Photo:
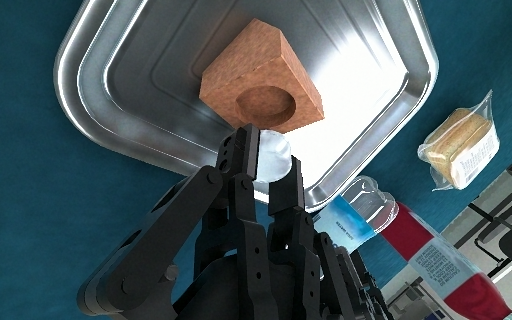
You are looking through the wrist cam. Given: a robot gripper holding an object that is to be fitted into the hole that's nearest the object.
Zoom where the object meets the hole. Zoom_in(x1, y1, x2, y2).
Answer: zoom_in(190, 60, 330, 200)
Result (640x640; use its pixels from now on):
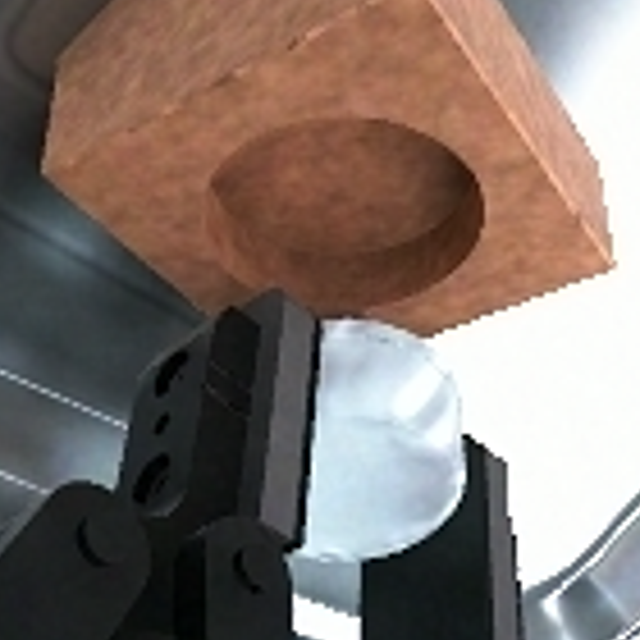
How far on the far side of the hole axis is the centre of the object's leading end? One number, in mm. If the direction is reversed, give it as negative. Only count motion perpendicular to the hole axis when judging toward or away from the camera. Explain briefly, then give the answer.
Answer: Leading end at (344, 403), hole at (341, 222)
Gap along the axis ≈ 13.9 mm
Pushed straight in, it lands at (343, 323)
Its miss has a component of 100.4 px to the far side
Scale that way ≈ 4.68 px/mm
Offset = 100.4 / 4.68 = 21.5 mm
Final answer: +21.5
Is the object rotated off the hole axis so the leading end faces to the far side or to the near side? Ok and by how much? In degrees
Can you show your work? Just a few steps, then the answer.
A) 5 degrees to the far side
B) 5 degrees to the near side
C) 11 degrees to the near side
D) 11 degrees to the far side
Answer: If it were straight, the object would be seen about 57° from end-on
It's seen about 46° from end-on
Its tail end leans 57 - 46 = 11° to the near side, so its leading end points to the far side
Final answer: D
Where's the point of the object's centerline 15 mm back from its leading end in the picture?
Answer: (346, 485)
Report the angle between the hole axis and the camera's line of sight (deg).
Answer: 48 degrees
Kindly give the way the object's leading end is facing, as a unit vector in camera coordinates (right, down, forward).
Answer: [0.00, -0.75, 0.66]
